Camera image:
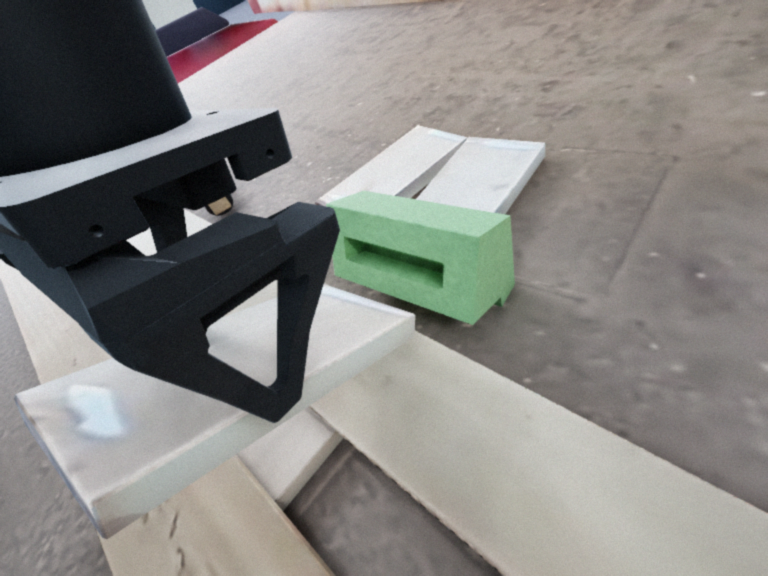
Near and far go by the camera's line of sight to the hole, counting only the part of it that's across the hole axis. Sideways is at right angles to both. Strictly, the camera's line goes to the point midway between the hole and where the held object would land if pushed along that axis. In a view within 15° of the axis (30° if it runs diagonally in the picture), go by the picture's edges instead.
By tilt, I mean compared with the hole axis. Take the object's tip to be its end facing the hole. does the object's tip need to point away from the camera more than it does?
no

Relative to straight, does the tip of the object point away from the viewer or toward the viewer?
away

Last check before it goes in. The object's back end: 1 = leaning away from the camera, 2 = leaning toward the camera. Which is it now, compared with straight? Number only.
2

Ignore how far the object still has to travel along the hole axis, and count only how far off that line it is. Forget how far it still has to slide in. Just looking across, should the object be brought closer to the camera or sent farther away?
closer

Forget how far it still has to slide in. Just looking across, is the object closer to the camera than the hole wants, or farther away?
farther away

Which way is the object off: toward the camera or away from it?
Away from the camera, 8 mm.

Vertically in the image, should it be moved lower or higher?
Higher

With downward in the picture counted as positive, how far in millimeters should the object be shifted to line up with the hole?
-16 mm

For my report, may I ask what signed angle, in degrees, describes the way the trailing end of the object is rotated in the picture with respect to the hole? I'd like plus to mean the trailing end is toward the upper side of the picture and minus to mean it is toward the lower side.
+5°

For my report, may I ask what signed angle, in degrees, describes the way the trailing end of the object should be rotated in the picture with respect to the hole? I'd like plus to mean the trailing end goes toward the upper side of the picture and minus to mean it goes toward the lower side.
-5°

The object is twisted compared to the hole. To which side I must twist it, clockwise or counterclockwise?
Clockwise

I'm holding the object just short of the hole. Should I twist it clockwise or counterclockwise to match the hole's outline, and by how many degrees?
Clockwise, 2 degrees.
